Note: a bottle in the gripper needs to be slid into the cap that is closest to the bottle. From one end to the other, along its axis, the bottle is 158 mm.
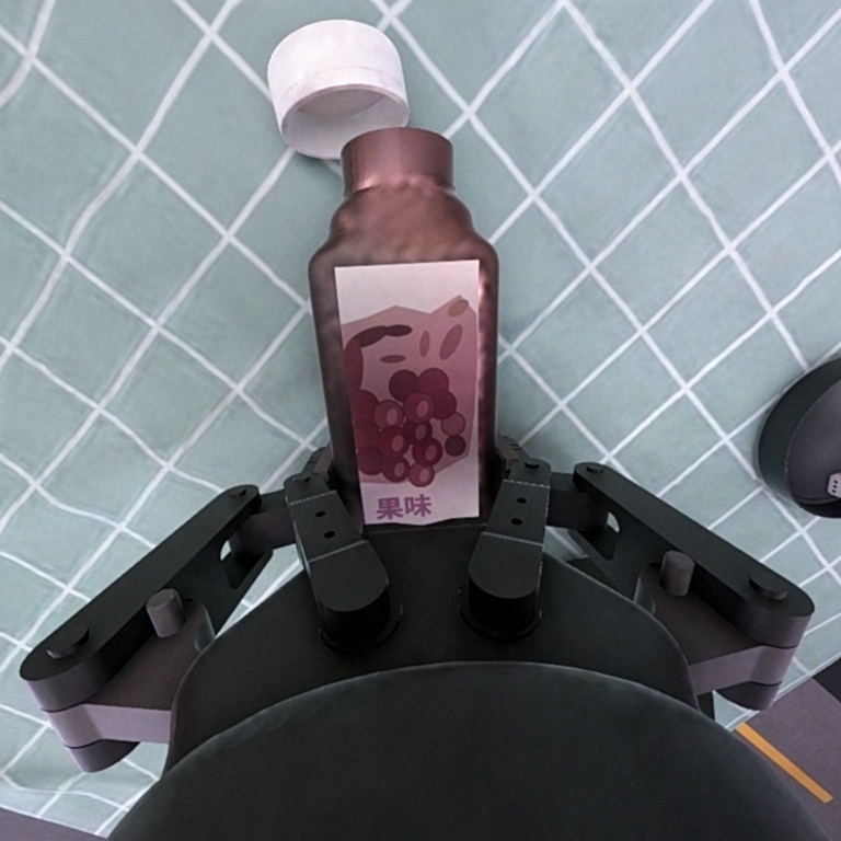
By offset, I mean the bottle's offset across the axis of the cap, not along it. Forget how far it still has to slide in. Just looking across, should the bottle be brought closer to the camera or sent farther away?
farther away
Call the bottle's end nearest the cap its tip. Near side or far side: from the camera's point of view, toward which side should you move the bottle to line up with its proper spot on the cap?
Far side
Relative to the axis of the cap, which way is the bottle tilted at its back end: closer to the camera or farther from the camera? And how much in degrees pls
0.4° closer
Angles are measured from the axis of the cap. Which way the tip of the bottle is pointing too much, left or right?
It points too much to the right.
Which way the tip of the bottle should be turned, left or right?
It should be turned to the left.
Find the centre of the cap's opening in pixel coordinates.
(346, 127)
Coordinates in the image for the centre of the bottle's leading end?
(397, 156)
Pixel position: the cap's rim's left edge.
(289, 139)
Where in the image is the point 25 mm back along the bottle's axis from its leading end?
(402, 243)
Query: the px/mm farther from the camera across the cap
1.8
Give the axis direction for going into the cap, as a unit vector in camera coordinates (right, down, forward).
[-0.18, -0.94, -0.30]
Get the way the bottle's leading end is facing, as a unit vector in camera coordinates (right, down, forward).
[-0.06, -0.96, -0.29]
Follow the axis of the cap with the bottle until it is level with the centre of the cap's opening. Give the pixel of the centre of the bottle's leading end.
(390, 114)
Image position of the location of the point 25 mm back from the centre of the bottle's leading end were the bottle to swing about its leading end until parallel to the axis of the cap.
(412, 242)
